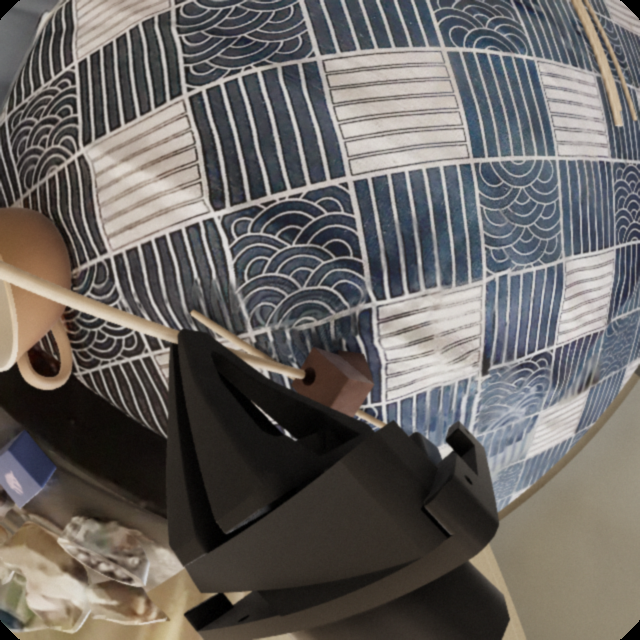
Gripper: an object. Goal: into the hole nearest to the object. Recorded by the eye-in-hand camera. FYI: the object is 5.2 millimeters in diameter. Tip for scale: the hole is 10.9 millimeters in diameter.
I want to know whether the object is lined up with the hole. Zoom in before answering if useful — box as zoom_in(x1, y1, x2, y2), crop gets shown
zoom_in(250, 320, 350, 420)
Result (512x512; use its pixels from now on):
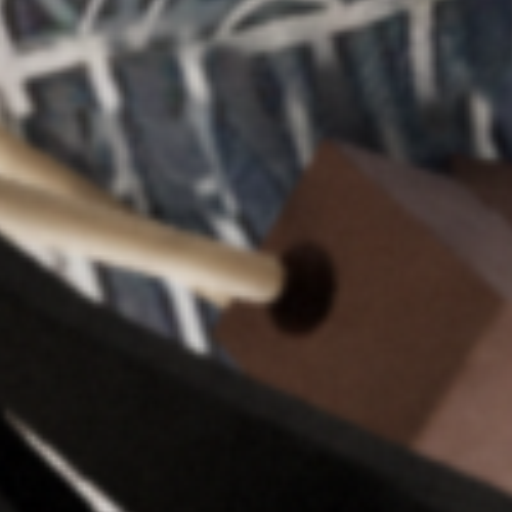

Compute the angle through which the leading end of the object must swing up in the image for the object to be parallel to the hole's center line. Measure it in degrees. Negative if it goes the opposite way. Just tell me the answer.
1

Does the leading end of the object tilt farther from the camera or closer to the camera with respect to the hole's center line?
farther
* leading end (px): x=268, y=279
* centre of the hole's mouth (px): x=300, y=289
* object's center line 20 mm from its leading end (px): x=143, y=245
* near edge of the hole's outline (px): x=335, y=296
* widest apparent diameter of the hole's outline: 98 px
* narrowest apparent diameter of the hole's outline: 67 px
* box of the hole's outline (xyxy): [267, 241, 336, 337]
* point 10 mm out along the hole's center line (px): x=233, y=273
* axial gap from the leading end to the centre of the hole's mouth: 2 mm
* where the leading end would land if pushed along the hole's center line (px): x=284, y=283
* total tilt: 8 degrees
